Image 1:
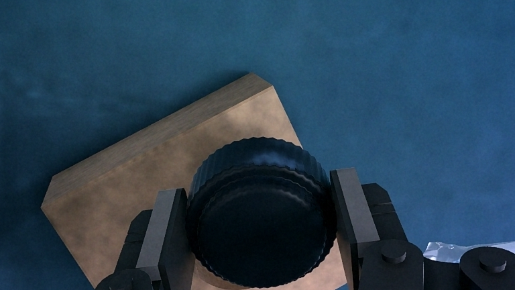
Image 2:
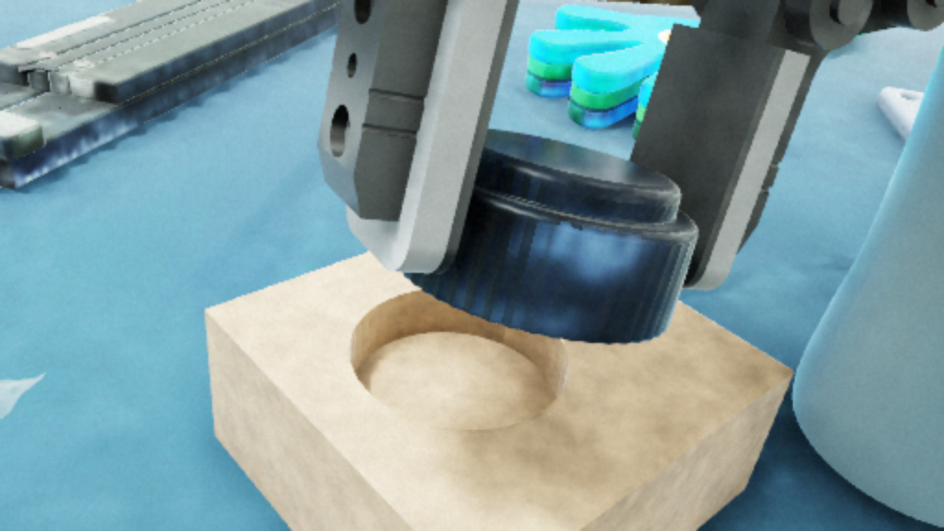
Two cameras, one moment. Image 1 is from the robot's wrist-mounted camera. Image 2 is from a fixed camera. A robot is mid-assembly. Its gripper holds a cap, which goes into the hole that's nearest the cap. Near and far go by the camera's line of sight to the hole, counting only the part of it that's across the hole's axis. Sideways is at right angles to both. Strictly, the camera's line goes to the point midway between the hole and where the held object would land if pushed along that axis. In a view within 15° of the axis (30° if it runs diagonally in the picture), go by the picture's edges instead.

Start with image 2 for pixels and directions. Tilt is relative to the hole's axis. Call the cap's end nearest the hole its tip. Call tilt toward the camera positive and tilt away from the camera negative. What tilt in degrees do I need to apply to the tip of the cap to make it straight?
-17°

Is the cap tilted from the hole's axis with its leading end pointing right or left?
Left

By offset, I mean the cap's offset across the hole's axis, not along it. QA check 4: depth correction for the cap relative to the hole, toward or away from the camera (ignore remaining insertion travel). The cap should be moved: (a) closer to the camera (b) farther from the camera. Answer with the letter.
b

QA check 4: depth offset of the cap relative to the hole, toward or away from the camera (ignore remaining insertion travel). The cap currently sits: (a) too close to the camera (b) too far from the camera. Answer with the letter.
a

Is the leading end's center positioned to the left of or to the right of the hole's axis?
Right

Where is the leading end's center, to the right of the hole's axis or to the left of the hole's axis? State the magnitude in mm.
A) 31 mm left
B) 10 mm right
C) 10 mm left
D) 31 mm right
B
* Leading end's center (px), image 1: [260, 198]
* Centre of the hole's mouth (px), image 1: [241, 235]
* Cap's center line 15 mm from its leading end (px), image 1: [261, 229]
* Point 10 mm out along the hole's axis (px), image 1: [246, 246]
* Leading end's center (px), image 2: [530, 286]
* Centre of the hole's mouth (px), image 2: [460, 351]
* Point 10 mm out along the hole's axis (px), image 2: [465, 309]
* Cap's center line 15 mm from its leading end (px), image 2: [556, 190]
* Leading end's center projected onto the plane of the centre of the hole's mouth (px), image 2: [502, 445]
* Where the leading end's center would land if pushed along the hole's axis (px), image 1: [239, 167]
